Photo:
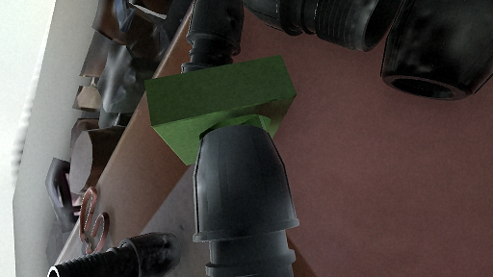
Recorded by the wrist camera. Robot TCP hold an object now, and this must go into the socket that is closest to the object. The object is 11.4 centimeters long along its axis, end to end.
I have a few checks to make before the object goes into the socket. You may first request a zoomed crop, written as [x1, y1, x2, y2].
[110, 7, 380, 277]
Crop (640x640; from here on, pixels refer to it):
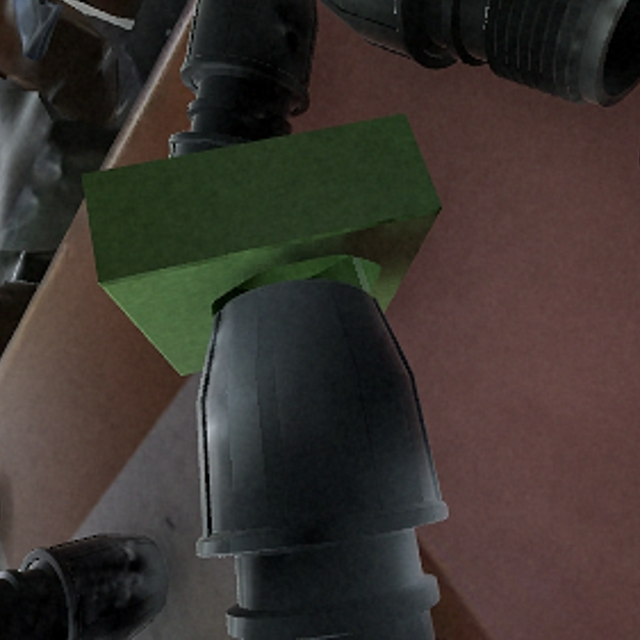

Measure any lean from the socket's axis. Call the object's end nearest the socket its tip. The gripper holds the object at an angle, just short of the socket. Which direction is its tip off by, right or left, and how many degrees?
Right, 7.5 degrees

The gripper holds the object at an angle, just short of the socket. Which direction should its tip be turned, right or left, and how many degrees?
Left, 7.5 degrees

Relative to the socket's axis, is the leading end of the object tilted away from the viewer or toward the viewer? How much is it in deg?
3.1° away

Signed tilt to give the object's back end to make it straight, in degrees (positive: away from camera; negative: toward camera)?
+3.1°

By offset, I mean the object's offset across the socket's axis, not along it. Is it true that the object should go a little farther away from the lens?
Yes

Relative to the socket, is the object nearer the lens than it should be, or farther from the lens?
Nearer
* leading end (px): (295, 310)
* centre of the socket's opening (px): (297, 297)
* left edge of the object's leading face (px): (217, 321)
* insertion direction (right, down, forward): [-0.27, -0.91, 0.30]
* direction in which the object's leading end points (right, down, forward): [-0.14, -0.92, 0.35]
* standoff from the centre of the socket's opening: 6.2 mm
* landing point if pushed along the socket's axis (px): (288, 284)
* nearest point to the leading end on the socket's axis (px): (303, 321)
